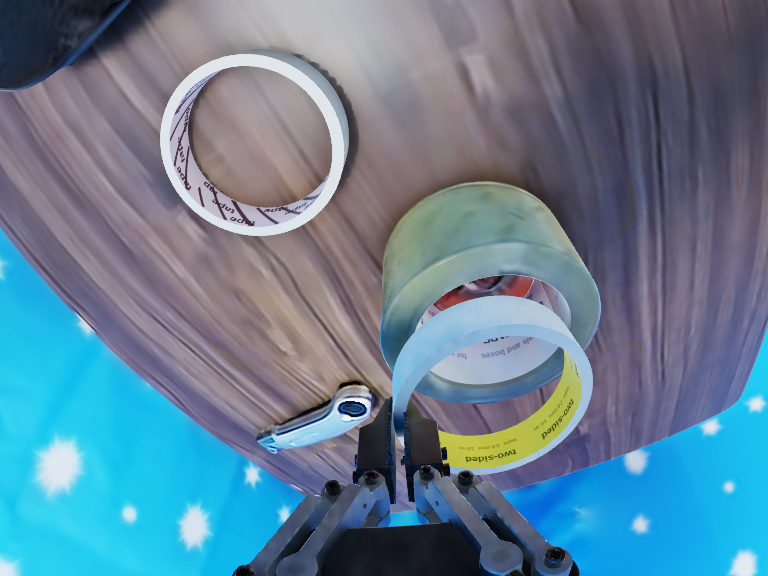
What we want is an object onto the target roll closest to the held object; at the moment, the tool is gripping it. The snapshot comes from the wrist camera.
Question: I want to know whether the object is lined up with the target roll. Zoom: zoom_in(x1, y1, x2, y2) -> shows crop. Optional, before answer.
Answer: zoom_in(300, 110, 690, 500)
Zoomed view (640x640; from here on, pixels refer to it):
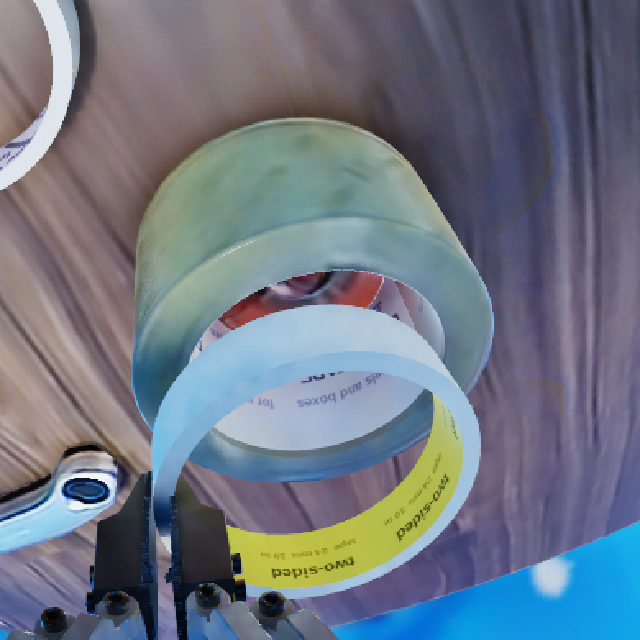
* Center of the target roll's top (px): (319, 378)
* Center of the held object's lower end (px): (306, 442)
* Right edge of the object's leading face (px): (449, 397)
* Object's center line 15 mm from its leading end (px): (317, 474)
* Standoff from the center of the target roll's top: 14 mm
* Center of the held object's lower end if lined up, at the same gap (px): (327, 414)
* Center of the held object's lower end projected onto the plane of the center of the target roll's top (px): (299, 406)
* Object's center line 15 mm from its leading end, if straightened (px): (314, 482)
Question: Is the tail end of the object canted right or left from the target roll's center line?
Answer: Right
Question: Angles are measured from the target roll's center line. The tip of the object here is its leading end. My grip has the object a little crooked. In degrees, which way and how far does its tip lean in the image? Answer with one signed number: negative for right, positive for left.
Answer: 5°
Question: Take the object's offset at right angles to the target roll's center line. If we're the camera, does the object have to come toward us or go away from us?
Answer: toward us
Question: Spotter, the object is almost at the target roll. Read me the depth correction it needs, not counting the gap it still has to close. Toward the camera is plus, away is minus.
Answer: +11 mm
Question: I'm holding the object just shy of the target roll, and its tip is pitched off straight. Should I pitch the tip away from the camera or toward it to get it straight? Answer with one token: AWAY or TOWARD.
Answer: TOWARD
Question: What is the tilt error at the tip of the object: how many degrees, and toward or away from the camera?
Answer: 12° away from the camera
